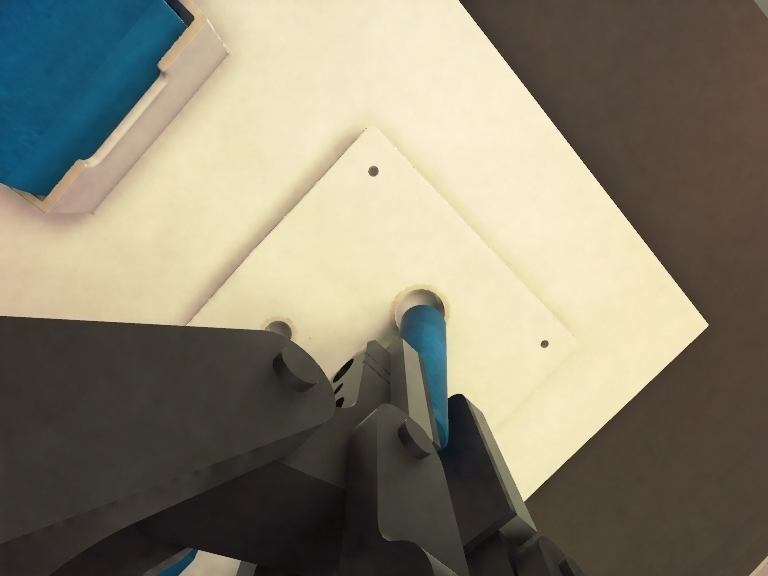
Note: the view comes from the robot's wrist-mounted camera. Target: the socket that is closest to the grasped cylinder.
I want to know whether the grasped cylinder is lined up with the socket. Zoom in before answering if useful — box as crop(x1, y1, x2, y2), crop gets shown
crop(370, 260, 470, 360)
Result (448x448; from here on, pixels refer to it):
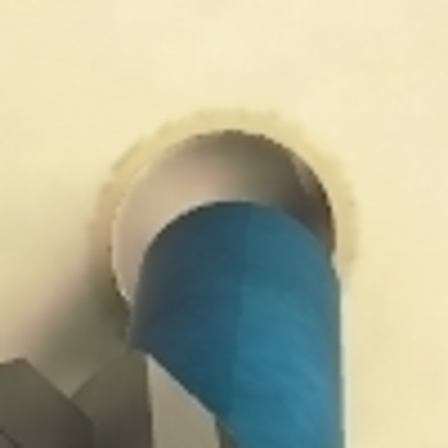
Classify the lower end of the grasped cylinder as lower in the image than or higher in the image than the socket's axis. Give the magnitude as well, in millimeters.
2.3 mm lower
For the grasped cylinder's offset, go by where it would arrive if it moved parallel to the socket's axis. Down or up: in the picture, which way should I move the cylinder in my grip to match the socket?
up
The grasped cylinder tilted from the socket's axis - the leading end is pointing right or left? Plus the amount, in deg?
16° right
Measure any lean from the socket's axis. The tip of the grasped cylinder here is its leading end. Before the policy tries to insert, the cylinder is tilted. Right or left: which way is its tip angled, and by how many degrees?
Right, 16 degrees
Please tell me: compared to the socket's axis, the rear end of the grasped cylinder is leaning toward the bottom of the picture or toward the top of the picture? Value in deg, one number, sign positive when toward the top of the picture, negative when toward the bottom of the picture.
-11
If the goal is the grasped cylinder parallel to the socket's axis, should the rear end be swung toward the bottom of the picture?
No
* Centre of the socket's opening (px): (223, 242)
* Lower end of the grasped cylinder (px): (239, 291)
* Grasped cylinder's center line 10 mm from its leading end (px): (232, 361)
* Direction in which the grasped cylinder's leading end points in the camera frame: [0.15, -0.40, 0.90]
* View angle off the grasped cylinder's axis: 30°
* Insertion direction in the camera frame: [-0.14, -0.23, 0.96]
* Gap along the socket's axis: 4.9 mm
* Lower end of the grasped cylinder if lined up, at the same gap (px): (238, 261)
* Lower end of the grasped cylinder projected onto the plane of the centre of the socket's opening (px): (224, 270)
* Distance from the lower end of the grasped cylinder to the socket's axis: 2.3 mm
